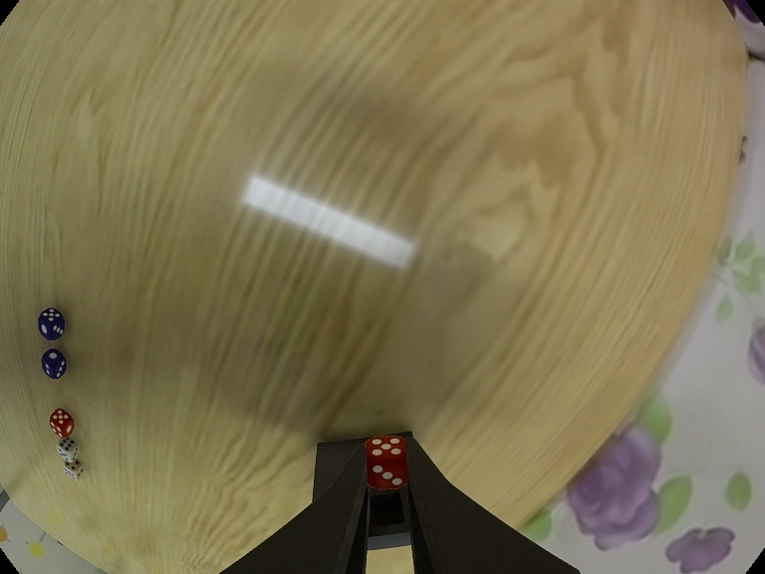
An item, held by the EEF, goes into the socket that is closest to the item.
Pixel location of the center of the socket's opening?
x=383, y=509
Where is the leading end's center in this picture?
x=387, y=477
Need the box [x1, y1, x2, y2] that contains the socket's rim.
[362, 492, 405, 527]
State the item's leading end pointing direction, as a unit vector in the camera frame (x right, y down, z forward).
[0.03, 0.99, 0.14]
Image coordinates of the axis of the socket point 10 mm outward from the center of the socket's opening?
x=379, y=495
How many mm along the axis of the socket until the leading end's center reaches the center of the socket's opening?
17.2 mm
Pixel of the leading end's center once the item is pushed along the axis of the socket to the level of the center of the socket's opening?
x=392, y=502
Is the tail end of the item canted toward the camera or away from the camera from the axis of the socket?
away
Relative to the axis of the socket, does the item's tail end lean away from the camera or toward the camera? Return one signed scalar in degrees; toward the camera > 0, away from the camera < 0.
-10
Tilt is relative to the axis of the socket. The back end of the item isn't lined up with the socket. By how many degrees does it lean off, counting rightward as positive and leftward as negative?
+7°
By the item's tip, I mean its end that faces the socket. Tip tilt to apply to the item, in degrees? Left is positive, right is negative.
-7°
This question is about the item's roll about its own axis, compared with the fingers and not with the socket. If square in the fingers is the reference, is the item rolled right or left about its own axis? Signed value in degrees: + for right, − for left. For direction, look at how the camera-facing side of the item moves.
2
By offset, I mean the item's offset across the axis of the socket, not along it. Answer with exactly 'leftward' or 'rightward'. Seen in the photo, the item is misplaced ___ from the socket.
rightward
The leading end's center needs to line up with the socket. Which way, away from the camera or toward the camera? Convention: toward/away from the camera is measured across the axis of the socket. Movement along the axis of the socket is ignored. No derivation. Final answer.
toward
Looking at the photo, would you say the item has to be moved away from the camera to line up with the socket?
No
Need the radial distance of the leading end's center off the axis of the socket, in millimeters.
4.7 mm
